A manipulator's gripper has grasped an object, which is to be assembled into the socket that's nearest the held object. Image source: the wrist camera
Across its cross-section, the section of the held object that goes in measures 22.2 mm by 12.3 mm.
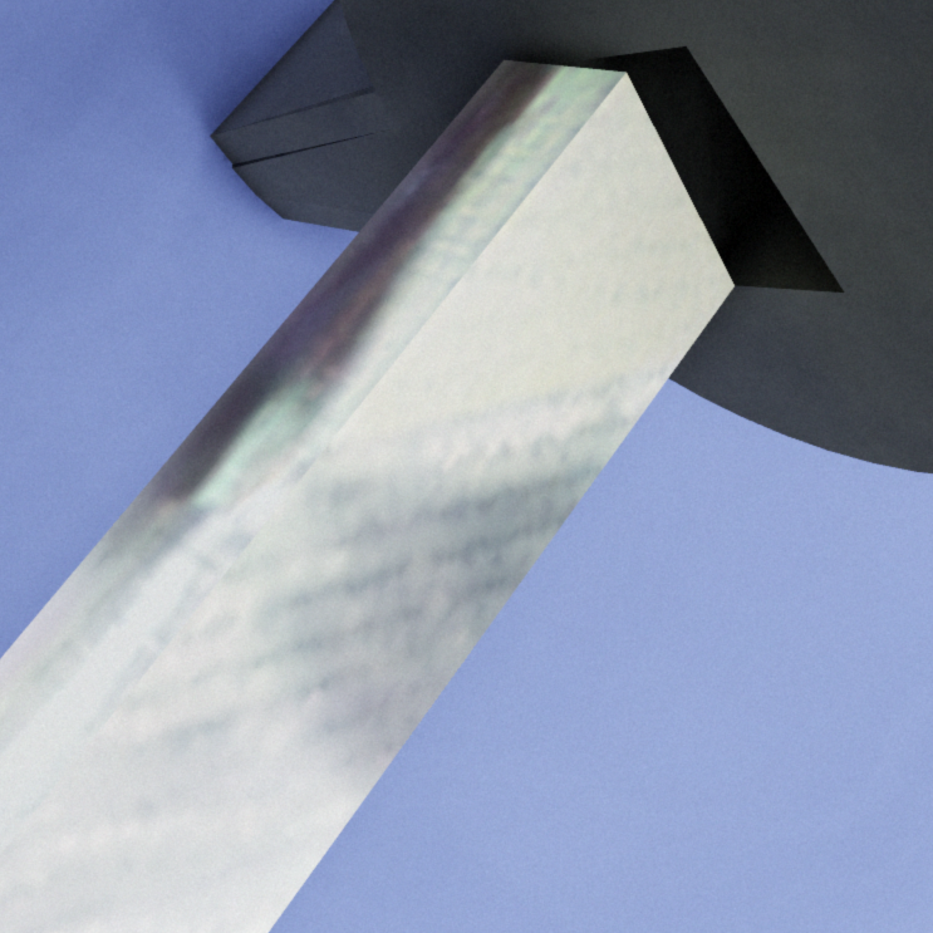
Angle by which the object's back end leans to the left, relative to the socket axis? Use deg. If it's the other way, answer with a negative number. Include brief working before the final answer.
Leading end at [621, 175]
50 mm back along its center line: [194, 715]
If it were straight, that would be at [198, 718]
The difference has a component of 5.4 px to the left
At about 15.34 px/mm, that's 5.4 / 15.34 = 0.4 mm
Its back end leans asin(0.4 / 50) = 0° that way
Answer: 0
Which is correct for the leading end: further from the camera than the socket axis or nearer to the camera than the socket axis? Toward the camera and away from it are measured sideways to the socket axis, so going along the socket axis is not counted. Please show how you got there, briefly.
Leading end at [621, 175], socket at [699, 178]
Gap along the axis ≈ 0.4 mm
Pushed straight in, it lands at [625, 171]
Its miss has a component of 38.5 px further from the camera
Scale that way ≈ 6.93 px/mm
Offset = 38.5 / 6.93 = 5.6 mm
Answer: Further
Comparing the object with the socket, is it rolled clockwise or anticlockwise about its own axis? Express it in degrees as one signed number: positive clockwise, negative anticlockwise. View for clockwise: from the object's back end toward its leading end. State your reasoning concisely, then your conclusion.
Across its leading end, its midline runs from [561, 65] to [674, 272]
Matched to the socket, that would run from [542, 64] to [693, 275]
So it's rolled about 11° clockwise
Answer: 11
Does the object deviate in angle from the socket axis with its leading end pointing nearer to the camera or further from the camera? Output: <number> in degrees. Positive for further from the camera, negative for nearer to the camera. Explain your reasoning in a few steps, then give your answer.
If it were straight, the object would be seen about 61° from end-on
It's seen about 62° from end-on
Its back end leans 62 - 61 = 1° further from the camera, so its leading end points nearer to the camera
Answer: -1
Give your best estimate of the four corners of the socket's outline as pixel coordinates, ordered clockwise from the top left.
[552, 62], [686, 46], [846, 294], [709, 283]
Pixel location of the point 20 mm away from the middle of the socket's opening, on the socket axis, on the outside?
[540, 387]
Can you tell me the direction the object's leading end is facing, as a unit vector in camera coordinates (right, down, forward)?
[0.61, -0.74, 0.28]
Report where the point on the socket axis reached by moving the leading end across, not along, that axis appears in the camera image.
[695, 182]
